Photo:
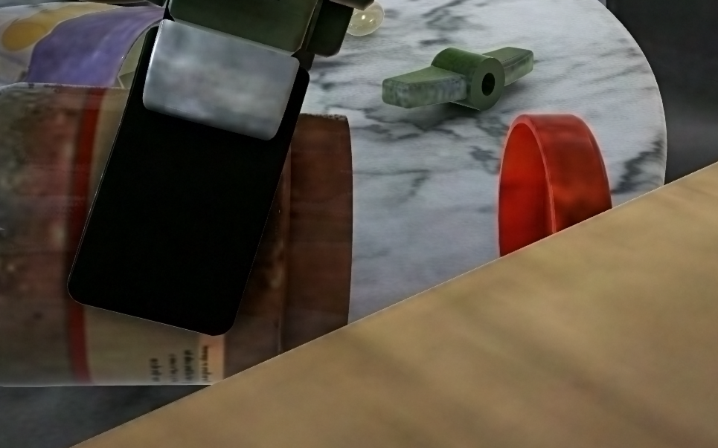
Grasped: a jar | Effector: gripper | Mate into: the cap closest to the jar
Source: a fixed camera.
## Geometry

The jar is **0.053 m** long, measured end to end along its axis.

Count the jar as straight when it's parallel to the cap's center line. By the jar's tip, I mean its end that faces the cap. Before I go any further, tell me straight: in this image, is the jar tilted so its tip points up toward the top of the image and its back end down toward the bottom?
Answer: No
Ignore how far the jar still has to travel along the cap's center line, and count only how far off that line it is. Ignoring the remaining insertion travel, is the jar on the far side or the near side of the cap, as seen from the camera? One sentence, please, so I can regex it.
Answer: It is on the near side.
